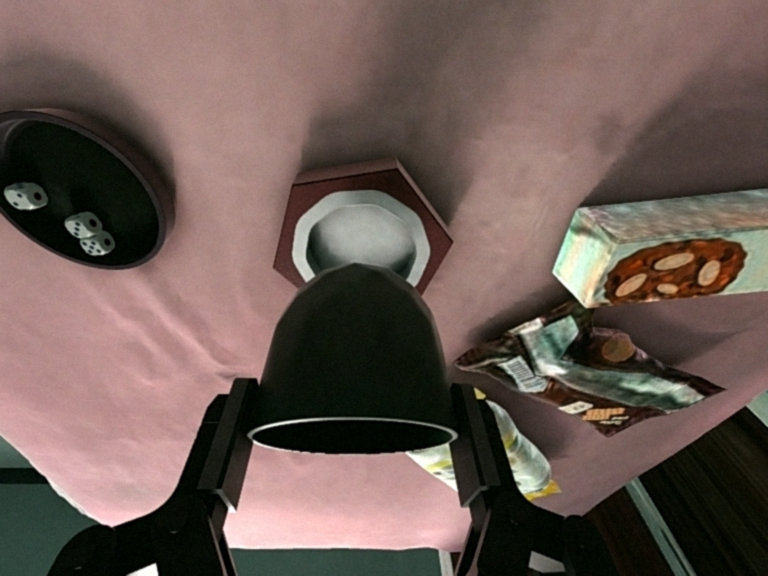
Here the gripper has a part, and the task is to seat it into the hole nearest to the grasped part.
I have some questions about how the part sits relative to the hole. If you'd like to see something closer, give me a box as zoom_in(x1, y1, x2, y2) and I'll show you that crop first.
zoom_in(140, 110, 550, 520)
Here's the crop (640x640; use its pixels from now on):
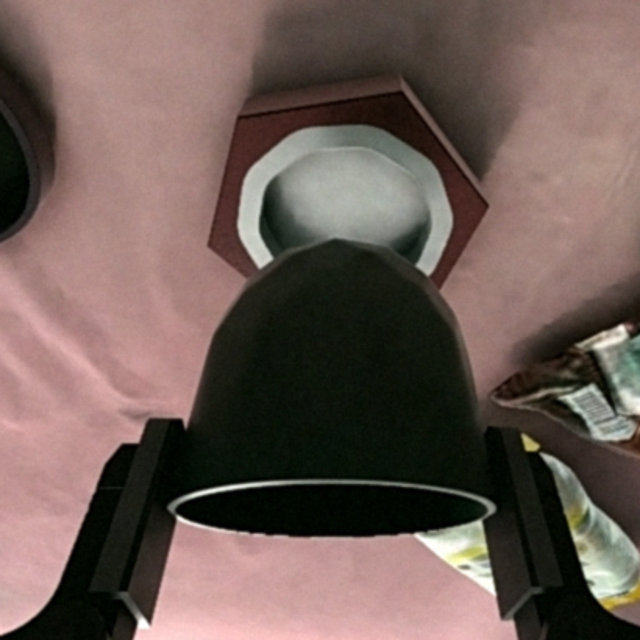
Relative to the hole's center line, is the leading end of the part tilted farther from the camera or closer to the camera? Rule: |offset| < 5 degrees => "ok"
closer
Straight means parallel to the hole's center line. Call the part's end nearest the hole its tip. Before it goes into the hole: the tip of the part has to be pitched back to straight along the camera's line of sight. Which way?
Away from the lens
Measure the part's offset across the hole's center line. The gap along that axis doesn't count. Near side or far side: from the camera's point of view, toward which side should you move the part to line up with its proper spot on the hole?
Near side
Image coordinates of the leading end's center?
(343, 281)
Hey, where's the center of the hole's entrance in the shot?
(345, 227)
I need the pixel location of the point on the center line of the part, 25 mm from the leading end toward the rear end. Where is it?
(340, 353)
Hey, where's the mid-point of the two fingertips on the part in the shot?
(338, 432)
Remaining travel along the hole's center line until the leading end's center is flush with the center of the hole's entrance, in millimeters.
30.6 mm
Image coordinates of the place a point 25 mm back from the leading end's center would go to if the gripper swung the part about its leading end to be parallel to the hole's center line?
(341, 336)
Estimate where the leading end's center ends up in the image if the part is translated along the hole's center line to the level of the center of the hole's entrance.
(345, 230)
